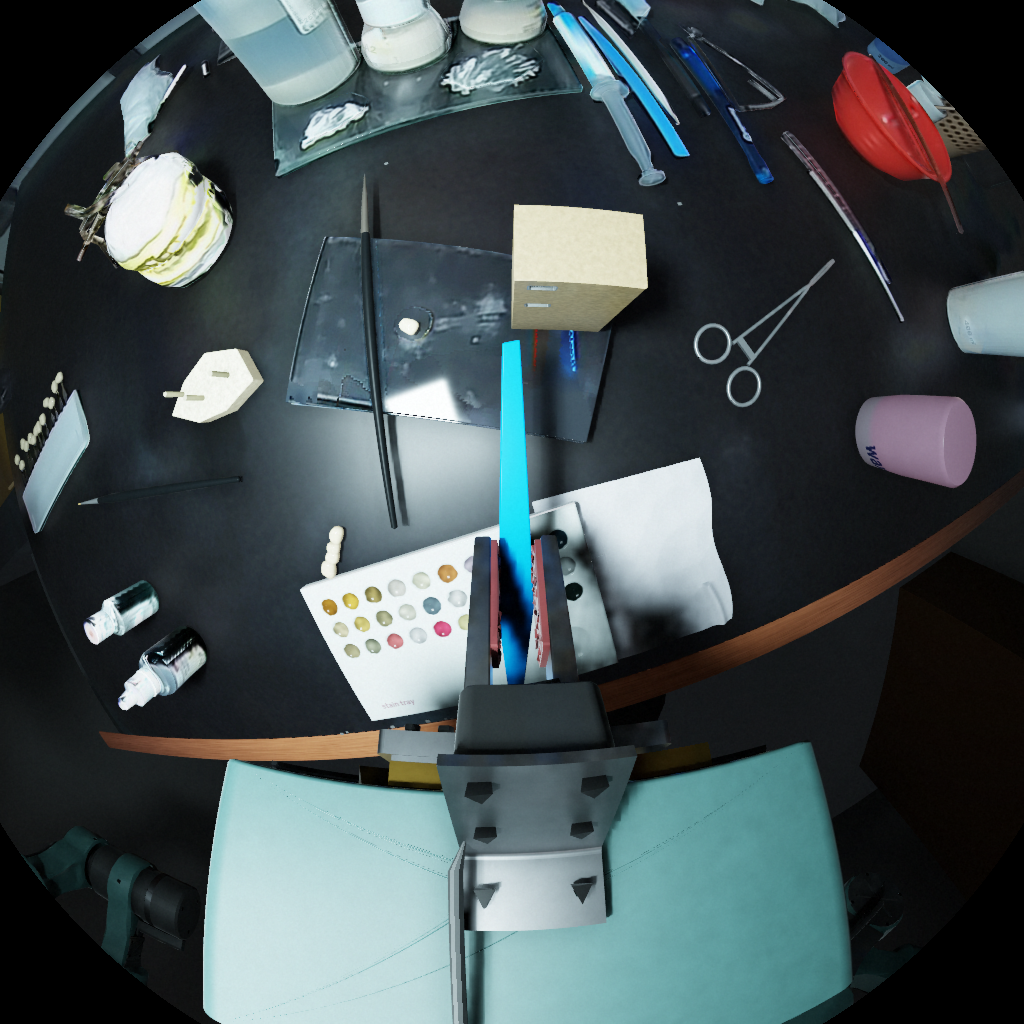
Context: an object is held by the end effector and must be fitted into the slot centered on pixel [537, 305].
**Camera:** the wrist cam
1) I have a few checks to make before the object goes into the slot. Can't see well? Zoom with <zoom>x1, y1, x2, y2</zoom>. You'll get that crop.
<zoom>400, 290, 570, 460</zoom>
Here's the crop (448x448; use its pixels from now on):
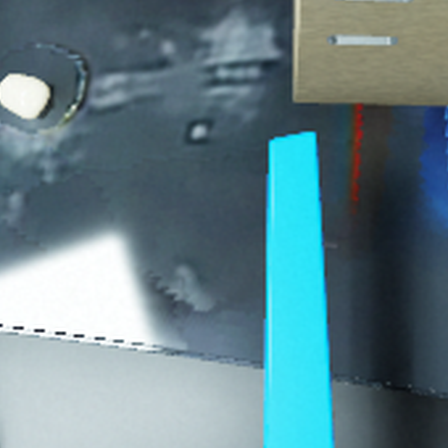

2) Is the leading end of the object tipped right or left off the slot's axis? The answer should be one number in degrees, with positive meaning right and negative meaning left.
-1

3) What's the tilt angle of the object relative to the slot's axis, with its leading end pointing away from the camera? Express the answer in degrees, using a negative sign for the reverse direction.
+1

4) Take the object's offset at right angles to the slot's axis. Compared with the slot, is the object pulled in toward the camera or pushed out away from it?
Pulled in

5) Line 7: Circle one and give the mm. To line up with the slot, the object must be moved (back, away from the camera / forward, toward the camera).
Back, away from the camera, 2.0 mm

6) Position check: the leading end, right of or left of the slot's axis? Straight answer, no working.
left

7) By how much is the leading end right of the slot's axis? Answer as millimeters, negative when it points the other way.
-9.0

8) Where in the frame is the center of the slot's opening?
x=362, y=40

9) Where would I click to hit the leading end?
x=292, y=133

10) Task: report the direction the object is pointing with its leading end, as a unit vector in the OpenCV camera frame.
[-0.02, -0.98, -0.22]

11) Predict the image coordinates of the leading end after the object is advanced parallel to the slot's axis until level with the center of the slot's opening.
x=293, y=36

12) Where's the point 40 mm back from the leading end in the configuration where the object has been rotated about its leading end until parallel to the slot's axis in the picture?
x=292, y=440
